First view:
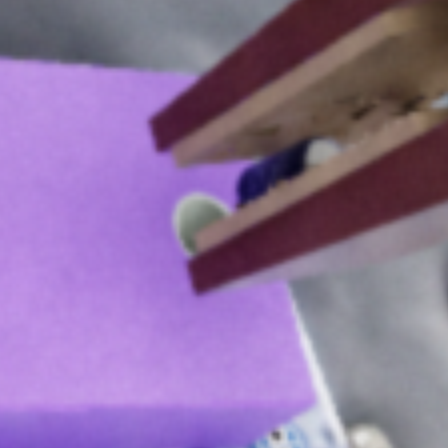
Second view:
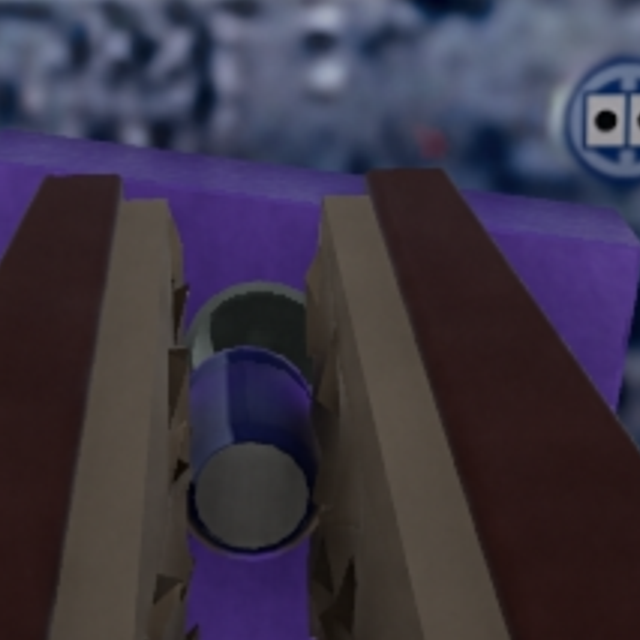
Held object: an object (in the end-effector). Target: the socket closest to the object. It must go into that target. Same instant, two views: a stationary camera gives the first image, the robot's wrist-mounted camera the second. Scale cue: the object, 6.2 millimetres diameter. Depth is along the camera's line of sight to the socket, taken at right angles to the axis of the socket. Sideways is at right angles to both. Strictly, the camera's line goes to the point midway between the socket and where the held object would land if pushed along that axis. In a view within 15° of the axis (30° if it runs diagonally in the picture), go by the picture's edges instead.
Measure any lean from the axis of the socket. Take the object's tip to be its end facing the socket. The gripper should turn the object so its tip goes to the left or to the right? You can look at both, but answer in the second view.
So the tip goes to the right.
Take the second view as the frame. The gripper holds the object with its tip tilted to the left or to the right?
The tip is tilted to the left.
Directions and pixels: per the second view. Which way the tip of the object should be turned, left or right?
It should be turned to the right.
